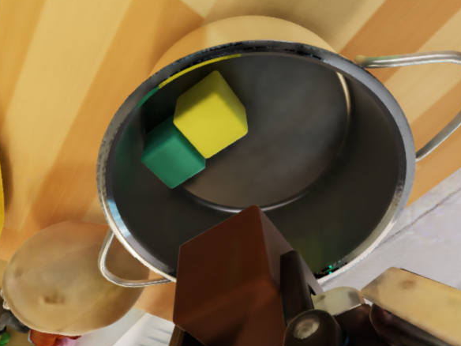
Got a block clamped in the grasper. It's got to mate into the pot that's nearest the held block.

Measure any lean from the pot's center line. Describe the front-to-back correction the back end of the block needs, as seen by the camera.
Leaning away from the camera

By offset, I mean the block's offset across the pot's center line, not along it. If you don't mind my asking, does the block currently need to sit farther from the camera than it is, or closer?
closer

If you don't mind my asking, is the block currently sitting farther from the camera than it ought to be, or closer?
farther

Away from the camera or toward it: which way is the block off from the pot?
away

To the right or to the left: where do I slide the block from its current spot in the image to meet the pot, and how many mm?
To the right, 6.7 mm

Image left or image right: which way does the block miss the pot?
Image left

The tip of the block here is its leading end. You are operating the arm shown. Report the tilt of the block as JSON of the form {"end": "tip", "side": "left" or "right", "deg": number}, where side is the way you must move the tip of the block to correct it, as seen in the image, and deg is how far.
{"end": "tip", "side": "right", "deg": 2}

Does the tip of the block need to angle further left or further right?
Further right

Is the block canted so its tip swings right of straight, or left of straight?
Left

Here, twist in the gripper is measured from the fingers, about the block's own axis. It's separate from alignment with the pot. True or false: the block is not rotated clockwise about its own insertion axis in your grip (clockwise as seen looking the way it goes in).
True

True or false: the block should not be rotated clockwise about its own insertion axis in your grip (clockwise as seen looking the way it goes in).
False

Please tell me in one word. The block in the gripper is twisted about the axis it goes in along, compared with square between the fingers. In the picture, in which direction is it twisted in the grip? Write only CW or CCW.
CCW
